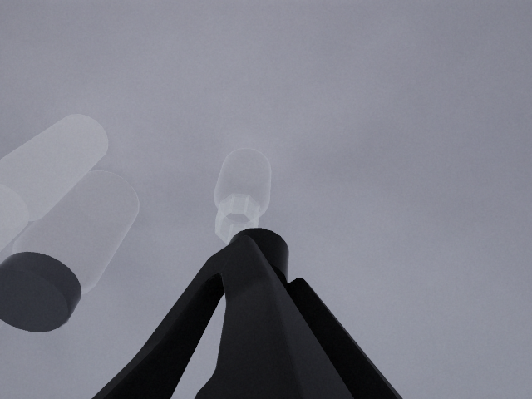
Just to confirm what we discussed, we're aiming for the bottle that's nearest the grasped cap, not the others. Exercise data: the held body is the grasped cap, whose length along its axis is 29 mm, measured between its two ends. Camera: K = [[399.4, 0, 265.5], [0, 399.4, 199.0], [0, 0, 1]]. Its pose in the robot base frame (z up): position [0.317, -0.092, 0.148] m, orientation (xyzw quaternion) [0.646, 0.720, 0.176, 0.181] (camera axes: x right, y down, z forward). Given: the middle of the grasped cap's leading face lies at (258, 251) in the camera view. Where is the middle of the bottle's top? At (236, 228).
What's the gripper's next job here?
Swing the grasped cap's tail end 2.4° right and 5.3° to the near side, pivoting on its leading end. Move the grasped cap 7.7 mm left and 2.8 mm to the near side. Then guide it straight on.

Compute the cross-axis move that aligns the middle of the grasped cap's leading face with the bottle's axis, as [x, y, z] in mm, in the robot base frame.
[-3.0, -7.6, 0.0]

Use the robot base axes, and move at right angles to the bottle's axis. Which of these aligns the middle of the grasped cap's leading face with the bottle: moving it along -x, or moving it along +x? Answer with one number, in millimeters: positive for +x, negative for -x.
-3.0

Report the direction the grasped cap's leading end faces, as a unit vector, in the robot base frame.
[-0.09, 0.04, -0.99]
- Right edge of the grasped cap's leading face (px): (288, 256)
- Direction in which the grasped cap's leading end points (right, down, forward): [0.09, -0.56, 0.82]
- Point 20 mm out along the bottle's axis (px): (228, 269)
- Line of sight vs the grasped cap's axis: 42.0°
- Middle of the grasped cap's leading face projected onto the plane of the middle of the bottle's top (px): (259, 238)
